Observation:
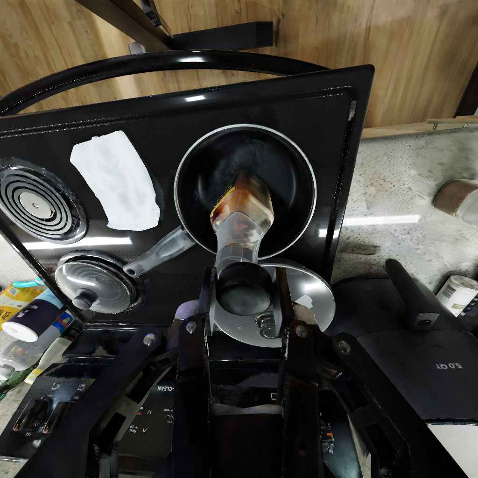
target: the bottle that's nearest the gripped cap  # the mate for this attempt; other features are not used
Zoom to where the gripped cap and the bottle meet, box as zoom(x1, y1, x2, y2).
zoom(190, 220, 310, 340)
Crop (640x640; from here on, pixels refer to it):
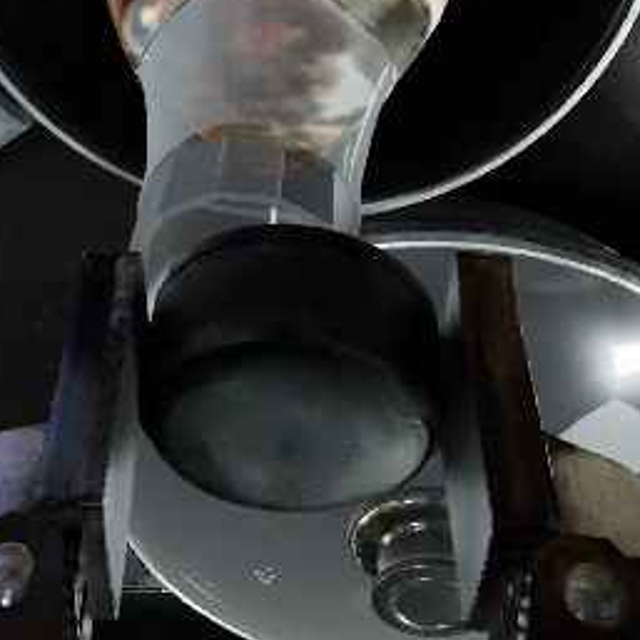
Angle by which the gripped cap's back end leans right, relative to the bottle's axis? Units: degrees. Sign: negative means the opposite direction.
1
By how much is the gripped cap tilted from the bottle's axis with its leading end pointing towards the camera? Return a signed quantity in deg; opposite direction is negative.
4
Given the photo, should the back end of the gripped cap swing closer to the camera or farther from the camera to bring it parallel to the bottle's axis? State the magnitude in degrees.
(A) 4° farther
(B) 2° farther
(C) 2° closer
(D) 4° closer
D
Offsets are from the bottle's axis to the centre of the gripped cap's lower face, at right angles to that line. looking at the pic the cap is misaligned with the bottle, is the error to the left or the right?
to the right
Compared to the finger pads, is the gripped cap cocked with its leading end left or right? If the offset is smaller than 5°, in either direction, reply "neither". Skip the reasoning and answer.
neither
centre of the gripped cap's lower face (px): [296, 317]
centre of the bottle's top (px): [242, 285]
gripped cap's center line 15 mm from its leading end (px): [292, 406]
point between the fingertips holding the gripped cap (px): [294, 298]
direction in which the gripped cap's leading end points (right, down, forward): [0.06, -0.59, 0.81]
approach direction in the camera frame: [0.07, -0.53, 0.85]
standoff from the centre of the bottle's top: 6.0 mm
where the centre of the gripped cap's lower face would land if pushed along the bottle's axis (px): [297, 288]
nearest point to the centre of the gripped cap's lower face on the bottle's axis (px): [238, 314]
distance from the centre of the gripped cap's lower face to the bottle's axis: 8.1 mm
